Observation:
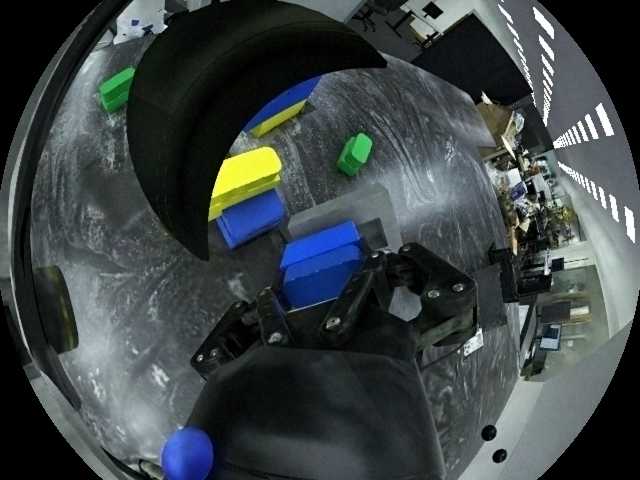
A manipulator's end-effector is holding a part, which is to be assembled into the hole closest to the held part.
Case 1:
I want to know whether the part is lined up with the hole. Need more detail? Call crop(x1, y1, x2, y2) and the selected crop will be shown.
crop(220, 160, 420, 360)
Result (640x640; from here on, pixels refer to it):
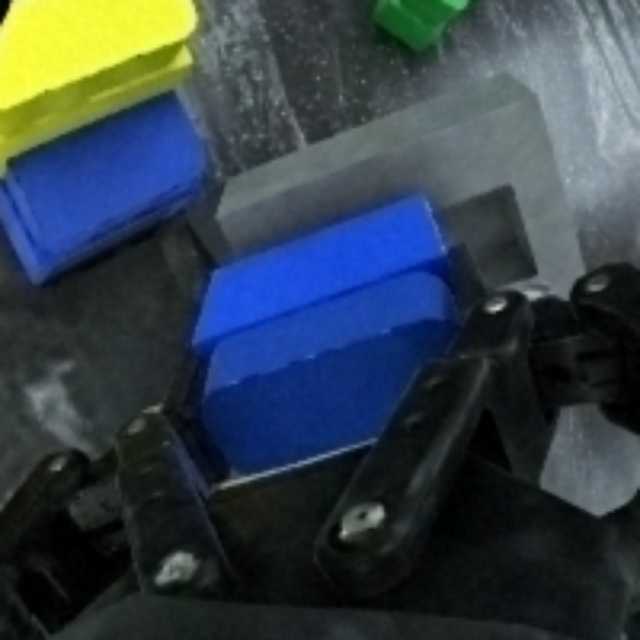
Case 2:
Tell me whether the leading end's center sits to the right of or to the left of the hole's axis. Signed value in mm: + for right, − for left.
-26.1
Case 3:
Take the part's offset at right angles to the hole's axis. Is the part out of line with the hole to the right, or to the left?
left
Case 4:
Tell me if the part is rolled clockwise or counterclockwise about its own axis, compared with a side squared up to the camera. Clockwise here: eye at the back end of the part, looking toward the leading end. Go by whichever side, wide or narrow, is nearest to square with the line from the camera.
Counterclockwise
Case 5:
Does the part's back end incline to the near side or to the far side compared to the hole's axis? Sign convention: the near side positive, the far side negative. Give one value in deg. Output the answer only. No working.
+1
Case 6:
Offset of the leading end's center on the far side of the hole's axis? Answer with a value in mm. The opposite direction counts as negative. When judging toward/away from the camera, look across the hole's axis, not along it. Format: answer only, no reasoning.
-6.7
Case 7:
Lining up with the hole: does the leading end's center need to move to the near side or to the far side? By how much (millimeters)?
Far side, 6.7 mm
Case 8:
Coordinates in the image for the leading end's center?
(335, 280)
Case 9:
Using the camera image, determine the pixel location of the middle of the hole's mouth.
(425, 268)
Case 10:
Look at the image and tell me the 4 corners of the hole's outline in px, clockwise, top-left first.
(304, 260), (511, 182), (538, 275), (344, 346)
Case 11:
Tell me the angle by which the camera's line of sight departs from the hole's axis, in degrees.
28 degrees
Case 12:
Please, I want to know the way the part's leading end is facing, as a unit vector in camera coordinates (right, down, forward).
[0.00, -0.43, 0.90]
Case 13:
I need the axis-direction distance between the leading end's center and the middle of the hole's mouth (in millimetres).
8.7 mm
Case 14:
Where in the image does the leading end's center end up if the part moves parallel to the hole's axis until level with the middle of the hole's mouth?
(334, 266)
